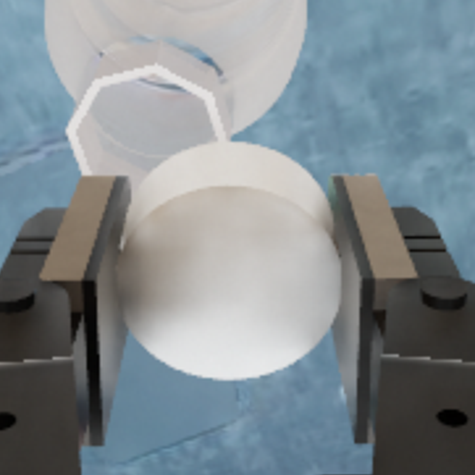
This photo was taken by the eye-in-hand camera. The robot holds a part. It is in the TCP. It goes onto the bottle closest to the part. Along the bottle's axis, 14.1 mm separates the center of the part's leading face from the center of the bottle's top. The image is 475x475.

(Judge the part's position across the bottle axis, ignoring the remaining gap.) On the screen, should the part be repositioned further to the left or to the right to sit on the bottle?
It should be repositioned further to the left.
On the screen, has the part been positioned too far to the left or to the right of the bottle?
It has been positioned too far to the right.
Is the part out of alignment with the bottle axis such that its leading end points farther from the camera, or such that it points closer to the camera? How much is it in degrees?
Closer, 0.1°
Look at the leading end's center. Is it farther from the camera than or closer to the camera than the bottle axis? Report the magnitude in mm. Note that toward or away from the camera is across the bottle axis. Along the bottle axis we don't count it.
Farther, 7.0 mm
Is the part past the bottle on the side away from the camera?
Yes
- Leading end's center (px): [229, 237]
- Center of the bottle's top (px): [148, 140]
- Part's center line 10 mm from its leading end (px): [229, 274]
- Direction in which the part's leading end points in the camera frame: [-0.02, -0.40, 0.91]
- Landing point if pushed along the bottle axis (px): [231, 191]
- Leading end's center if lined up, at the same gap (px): [138, 182]
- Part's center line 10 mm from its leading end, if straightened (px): [227, 274]
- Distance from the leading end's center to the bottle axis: 15.5 mm
